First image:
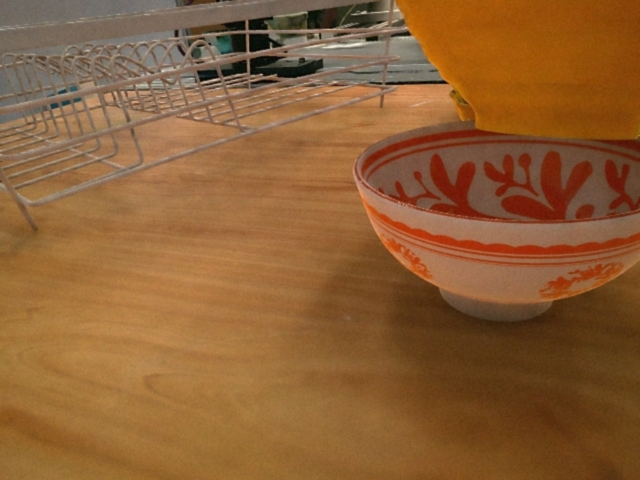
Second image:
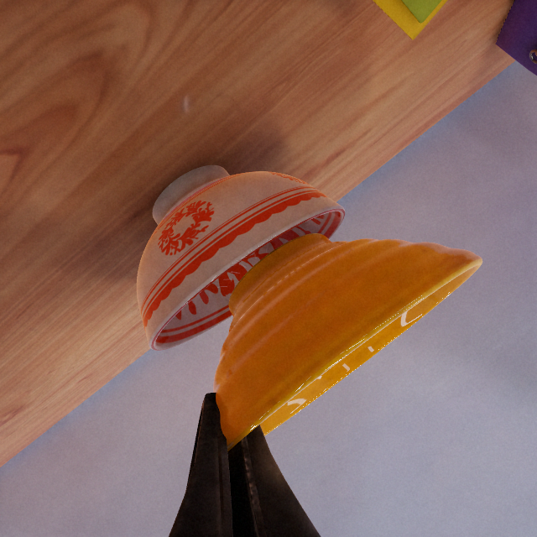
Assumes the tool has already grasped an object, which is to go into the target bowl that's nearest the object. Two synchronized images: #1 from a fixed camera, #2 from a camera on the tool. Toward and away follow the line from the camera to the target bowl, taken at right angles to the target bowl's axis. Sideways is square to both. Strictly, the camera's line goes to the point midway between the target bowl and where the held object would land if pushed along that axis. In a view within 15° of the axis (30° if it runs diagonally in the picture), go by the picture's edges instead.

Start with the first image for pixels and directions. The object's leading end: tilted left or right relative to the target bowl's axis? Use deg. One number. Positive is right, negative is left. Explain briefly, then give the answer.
Leading end at (551, 132)
30 mm back along its center line: (566, 46)
If it were straight, that would be at (563, 47)
The difference has a component of 4.4 px right
At about 3.14 px/mm, that's 4.4 / 3.14 = 1.4 mm
Its back end leans asin(1.4 / 30) = 3° that way, so its leading end points left
Answer: -3

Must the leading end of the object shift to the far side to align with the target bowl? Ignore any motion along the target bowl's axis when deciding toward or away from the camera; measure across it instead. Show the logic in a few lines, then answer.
The first image: leading end at (551, 132), target bowl at (506, 157)
The second image: leading end at (279, 276), target bowl at (254, 283)
Let g be the gap along the axis, d the offset away from the first image's camera, and s the offset to the right in the first image
s ≈ 14.7 mm
In the first image it looks 10.0 mm out along the axis: 0.95 g + 0.32 d - 0.01 s = 10.0
In the second image it looks 4.0 mm out along the axis: 0.99 g - 0.17 d - 0.04 s = 4.0
Solving: g = 6.7 mm, d = 11.9 mm
Answer: No

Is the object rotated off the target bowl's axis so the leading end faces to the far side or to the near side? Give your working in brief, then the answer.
If it were straight, the object would be seen about 74° from end-on
It's seen about 87° from end-on
Its back end leans 87 - 74 = 13° to the far side, so its leading end points to the near side
Answer: Near side

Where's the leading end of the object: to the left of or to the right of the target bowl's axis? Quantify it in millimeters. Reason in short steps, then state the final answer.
Leading end at (551, 132), target bowl at (506, 157)
Gap along the axis ≈ 6.7 mm
Pushed straight in, it lands at (549, 149)
Its miss has a component of 41.9 px right
Scale that way ≈ 2.85 px/mm
Offset = 41.9 / 2.85 = 14.7 mm
Answer: Right, 14.7 mm
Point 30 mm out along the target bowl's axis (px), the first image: (514, 74)
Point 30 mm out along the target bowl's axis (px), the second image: (288, 332)
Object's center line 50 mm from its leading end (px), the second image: (349, 366)
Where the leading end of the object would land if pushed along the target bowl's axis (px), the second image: (271, 264)
